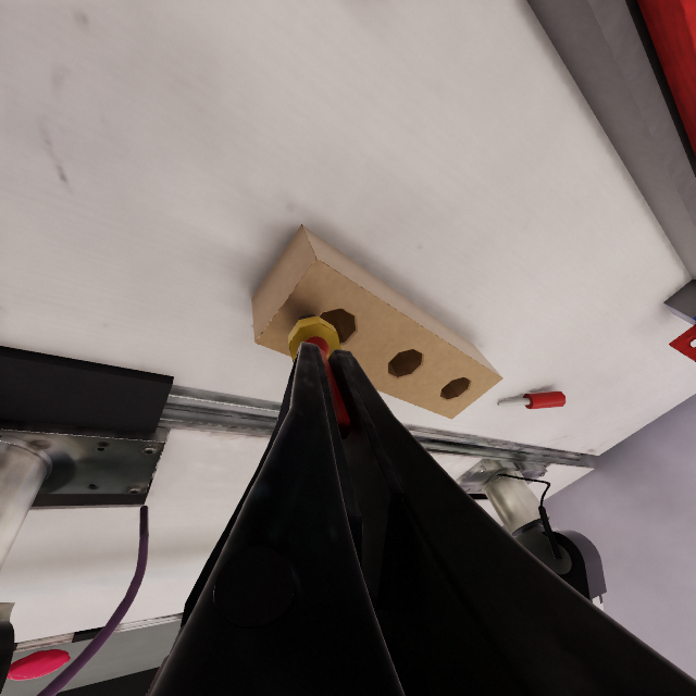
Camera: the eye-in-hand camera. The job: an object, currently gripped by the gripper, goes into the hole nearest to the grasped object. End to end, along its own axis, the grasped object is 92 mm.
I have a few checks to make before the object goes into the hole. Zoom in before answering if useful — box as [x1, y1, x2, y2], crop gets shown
[260, 240, 420, 400]
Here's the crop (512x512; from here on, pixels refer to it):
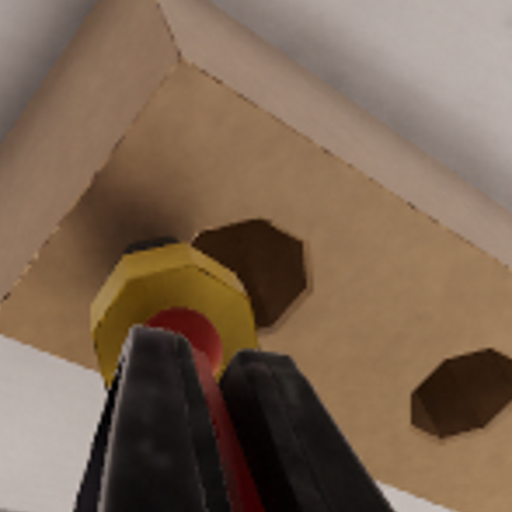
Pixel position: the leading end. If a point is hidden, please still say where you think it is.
(160, 286)
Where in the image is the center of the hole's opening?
(239, 284)
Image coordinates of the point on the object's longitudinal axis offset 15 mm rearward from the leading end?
(168, 314)
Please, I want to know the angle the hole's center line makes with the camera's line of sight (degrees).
40
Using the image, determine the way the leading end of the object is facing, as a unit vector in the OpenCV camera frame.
[-0.19, -0.32, 0.93]
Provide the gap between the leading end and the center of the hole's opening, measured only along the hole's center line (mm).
6
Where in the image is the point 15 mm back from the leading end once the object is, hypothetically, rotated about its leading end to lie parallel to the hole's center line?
(178, 347)
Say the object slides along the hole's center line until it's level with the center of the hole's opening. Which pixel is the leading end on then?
(153, 263)
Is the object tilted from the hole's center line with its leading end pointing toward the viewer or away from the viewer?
Away
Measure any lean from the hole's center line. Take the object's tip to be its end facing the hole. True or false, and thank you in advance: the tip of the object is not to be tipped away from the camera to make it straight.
True
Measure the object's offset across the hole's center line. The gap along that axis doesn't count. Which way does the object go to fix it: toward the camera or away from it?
Away from the camera, 10 mm.
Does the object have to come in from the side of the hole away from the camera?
No
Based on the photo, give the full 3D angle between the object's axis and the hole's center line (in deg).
23
